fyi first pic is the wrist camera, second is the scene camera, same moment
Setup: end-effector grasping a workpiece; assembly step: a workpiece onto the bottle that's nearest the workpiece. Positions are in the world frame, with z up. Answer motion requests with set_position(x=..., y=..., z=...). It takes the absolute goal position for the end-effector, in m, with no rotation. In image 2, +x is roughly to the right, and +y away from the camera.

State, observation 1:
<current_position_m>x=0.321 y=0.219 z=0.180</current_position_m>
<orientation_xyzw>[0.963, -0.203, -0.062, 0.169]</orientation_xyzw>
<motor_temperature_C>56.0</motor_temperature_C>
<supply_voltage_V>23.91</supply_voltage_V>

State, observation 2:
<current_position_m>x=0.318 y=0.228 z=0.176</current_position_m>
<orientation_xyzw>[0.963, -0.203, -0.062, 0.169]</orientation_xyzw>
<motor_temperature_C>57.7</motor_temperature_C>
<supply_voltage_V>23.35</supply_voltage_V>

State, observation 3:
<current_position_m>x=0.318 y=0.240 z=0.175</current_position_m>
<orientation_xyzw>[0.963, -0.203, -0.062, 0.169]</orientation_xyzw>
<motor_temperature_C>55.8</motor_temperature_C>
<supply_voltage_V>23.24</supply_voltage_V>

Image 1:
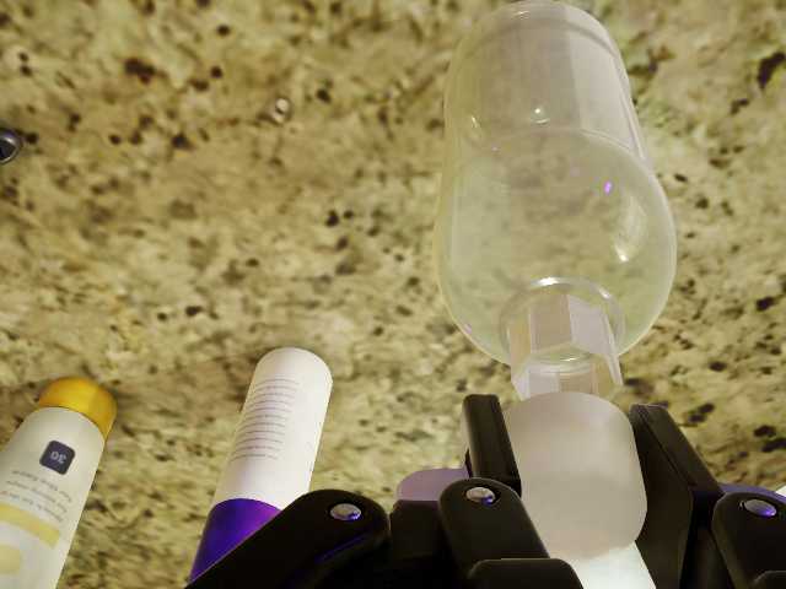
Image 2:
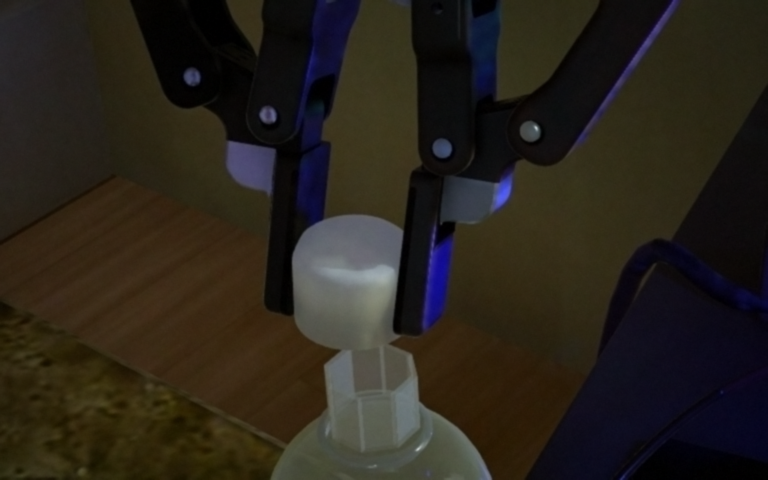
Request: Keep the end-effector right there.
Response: set_position(x=0.318, y=0.240, z=0.175)
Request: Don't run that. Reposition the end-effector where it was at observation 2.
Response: set_position(x=0.318, y=0.228, z=0.176)
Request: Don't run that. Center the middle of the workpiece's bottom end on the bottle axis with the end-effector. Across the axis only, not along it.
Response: set_position(x=0.321, y=0.239, z=0.175)
